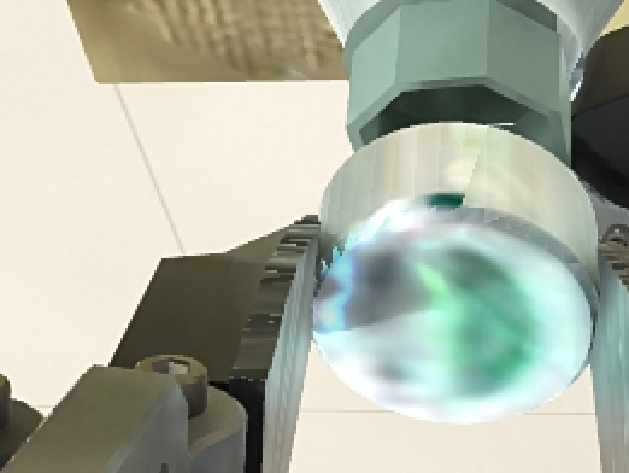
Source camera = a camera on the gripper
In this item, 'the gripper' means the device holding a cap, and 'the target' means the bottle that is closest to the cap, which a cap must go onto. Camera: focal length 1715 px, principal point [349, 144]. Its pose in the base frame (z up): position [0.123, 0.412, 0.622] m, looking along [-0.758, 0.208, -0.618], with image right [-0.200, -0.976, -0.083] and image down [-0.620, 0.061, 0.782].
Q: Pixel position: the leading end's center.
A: [456, 231]

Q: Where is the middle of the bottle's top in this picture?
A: [458, 148]

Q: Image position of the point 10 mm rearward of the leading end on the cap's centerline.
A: [453, 295]

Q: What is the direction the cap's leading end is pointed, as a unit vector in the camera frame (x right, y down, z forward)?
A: [0.08, -0.62, 0.78]

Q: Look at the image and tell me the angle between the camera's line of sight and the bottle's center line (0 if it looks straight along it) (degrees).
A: 51.7 degrees

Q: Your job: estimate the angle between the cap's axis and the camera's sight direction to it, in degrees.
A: 41.4 degrees

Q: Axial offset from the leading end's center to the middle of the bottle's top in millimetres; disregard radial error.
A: 10 mm

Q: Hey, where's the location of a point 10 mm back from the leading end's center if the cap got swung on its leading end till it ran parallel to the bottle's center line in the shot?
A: [452, 309]

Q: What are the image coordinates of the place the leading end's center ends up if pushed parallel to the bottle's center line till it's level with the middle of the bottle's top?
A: [460, 160]

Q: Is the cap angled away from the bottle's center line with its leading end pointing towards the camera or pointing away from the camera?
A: away

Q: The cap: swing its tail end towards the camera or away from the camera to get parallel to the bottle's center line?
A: away

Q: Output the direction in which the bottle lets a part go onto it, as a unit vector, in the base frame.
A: [0.00, 0.00, -1.00]

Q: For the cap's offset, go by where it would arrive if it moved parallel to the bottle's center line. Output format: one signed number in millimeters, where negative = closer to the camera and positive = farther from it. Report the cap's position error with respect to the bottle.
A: 2

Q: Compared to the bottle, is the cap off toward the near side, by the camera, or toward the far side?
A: Toward the far side, 2 mm.

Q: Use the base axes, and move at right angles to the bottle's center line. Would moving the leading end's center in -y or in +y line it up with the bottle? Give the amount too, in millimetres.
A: 0 mm

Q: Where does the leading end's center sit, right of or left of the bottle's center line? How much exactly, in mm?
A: 0 mm

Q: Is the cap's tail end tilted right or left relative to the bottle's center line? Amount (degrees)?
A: 0.0 degrees

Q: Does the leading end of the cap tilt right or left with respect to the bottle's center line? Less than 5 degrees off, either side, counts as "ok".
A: ok

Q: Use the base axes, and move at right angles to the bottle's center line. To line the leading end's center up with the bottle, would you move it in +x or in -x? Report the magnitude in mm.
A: +x, 2 mm
